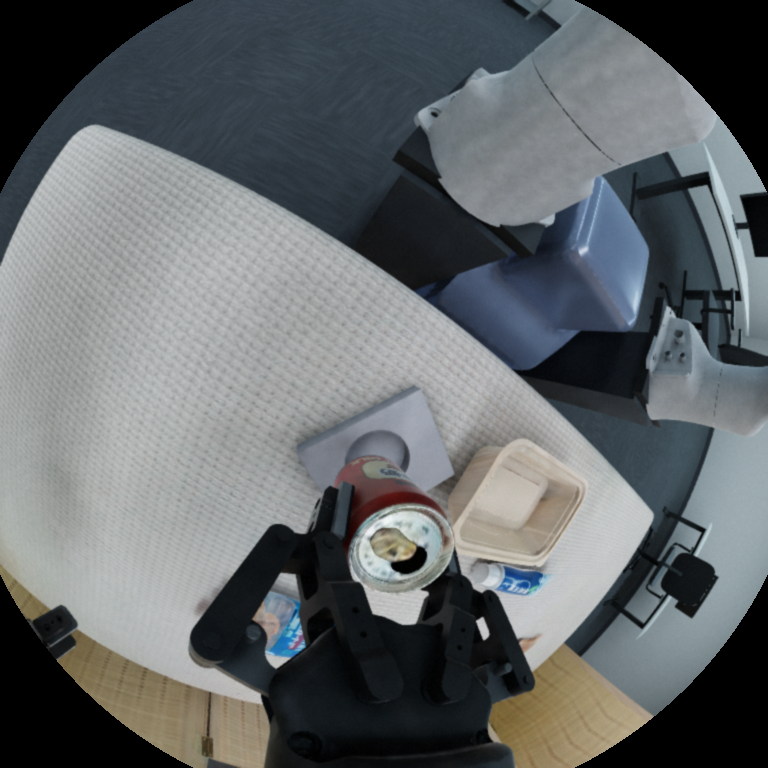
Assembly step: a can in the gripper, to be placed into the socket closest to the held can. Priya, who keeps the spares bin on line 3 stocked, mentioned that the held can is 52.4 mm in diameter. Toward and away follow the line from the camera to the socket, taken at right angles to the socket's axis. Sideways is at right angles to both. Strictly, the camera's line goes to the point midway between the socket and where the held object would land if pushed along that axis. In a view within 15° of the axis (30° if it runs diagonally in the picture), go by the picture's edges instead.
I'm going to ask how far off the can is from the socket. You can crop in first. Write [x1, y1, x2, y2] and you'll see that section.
[230, 370, 490, 630]
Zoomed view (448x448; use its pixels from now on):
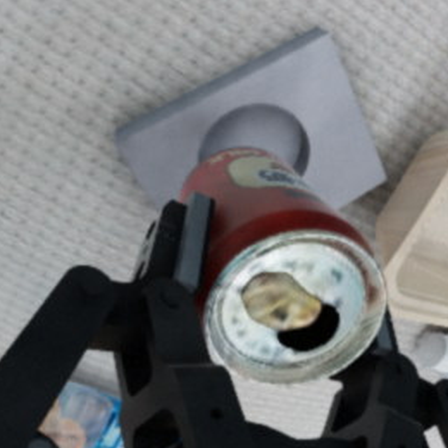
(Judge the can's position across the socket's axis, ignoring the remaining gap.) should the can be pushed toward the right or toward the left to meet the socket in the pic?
toward the right
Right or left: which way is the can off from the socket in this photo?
It's off to the left.
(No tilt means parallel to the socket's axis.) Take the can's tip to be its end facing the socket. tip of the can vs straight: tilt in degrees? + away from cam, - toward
+10°
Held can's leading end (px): [241, 207]
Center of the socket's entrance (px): [255, 158]
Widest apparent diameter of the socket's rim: 115 px
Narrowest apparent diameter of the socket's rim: 101 px
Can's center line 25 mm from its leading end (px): [253, 229]
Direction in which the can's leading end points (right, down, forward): [-0.21, 0.01, 0.98]
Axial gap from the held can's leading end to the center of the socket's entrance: 44 mm
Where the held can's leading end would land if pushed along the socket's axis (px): [220, 164]
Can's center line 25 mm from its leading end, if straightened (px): [257, 239]
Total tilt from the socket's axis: 10°
